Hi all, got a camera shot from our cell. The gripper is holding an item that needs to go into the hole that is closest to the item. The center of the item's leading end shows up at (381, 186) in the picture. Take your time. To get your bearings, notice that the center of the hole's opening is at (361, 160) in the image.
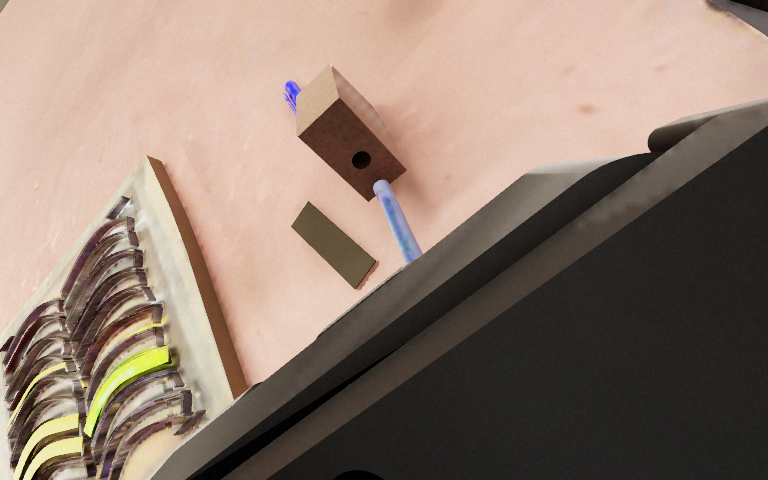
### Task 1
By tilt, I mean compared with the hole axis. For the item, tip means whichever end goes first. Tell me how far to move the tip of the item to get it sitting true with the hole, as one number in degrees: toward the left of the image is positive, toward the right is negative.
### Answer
-5°
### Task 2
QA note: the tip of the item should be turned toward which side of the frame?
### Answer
Right
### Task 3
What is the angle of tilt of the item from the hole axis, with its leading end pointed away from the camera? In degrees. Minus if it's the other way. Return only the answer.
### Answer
-11
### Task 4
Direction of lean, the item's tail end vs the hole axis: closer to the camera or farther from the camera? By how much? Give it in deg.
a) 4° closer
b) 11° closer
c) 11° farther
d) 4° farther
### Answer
c
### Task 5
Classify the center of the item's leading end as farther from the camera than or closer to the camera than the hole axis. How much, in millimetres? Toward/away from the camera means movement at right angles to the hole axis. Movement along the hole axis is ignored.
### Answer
12.4 mm farther
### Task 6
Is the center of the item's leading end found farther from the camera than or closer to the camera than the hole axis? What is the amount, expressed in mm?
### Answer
12.4 mm farther
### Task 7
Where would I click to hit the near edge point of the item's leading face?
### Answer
(379, 180)
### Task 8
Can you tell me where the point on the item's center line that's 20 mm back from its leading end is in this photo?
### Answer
(394, 215)
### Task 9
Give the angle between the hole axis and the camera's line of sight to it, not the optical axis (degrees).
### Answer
26
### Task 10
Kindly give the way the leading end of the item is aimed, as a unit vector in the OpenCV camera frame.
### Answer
[-0.29, -0.69, 0.66]
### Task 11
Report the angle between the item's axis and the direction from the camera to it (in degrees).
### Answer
41
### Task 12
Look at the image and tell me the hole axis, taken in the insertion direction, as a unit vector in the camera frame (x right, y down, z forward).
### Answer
[-0.17, -0.59, 0.79]
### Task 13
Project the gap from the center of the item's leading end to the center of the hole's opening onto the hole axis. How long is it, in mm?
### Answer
5.5 mm
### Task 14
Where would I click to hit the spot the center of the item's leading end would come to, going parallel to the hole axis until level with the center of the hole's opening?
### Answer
(379, 180)
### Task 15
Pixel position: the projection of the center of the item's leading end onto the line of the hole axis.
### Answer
(363, 165)
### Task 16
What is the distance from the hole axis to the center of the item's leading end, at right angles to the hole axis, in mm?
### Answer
13.3
